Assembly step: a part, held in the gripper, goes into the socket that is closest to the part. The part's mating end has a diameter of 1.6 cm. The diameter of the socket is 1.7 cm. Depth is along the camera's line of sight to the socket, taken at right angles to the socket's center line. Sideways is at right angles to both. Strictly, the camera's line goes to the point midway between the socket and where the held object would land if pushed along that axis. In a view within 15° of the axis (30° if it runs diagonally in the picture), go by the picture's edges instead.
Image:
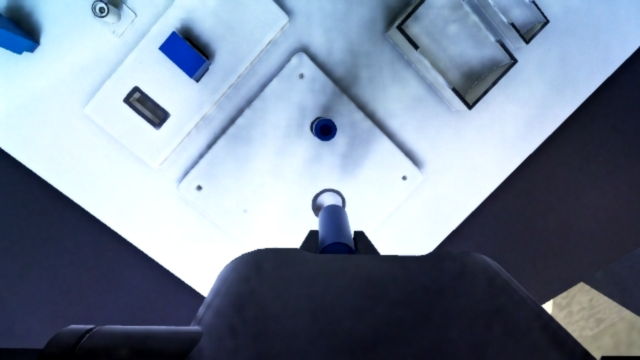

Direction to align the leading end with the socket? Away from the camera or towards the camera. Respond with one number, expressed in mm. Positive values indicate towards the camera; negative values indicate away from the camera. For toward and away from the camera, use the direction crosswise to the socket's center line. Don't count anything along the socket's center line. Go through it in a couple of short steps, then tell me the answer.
Leading end at (333, 217), socket at (329, 205)
Gap along the axis ≈ 32.8 mm
Pushed straight in, it lands at (325, 201)
Its miss has a component of 5.2 px towards the camera
Scale that way ≈ 1.51 px/mm
Offset = 5.2 / 1.51 = 3.4 mm
Answer: -3.4

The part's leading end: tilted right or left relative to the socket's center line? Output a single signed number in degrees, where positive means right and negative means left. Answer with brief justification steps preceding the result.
Leading end at (333, 217)
30 mm back along its center line: (335, 240)
If it were straight, that would be at (342, 239)
The difference has a component of 7.5 px left
At about 2.17 px/mm, that's 7.5 / 2.17 = 3.5 mm
Its tail end leans asin(3.5 / 30) = 7° that way, so its leading end points right
Answer: +7
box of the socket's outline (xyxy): [315, 192, 342, 217]
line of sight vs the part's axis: 20°
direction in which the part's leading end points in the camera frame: [0.00, -0.25, 0.97]
